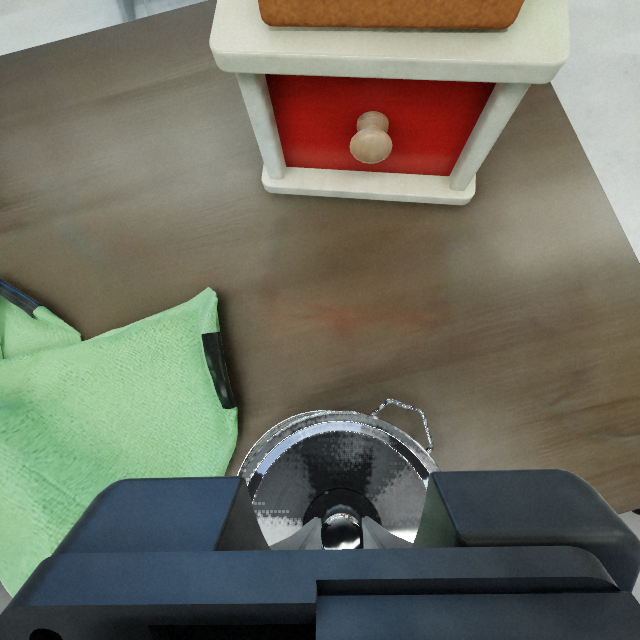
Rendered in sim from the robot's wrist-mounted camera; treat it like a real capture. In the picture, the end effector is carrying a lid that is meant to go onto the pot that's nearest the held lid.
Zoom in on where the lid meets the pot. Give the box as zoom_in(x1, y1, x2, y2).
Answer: zoom_in(170, 260, 550, 640)
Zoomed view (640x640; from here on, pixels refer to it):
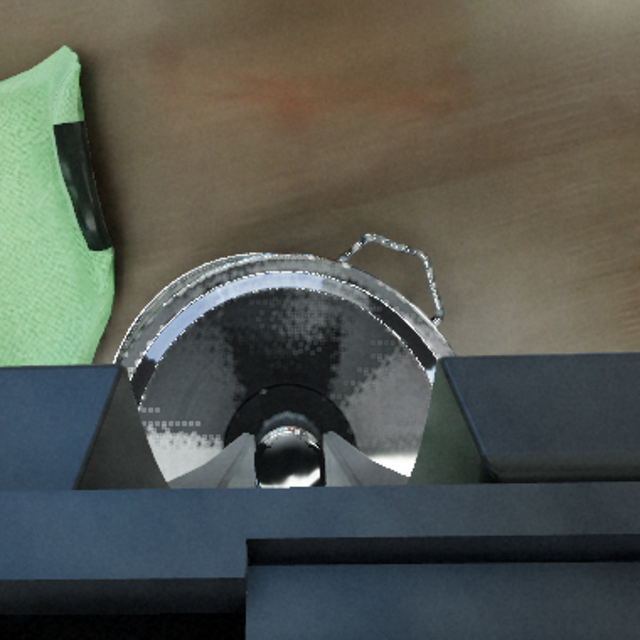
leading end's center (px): (289, 456)
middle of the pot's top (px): (261, 419)
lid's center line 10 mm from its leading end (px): (289, 467)
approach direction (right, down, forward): [0.05, 0.21, 0.98]
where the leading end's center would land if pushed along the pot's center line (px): (288, 414)
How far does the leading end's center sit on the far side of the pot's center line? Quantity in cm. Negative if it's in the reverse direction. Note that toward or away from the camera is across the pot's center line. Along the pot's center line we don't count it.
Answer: -0.20
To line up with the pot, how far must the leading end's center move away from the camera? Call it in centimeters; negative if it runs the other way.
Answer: 0.20
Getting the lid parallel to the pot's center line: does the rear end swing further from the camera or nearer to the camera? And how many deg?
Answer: 6 deg further
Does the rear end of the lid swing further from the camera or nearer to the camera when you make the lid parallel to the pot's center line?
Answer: further
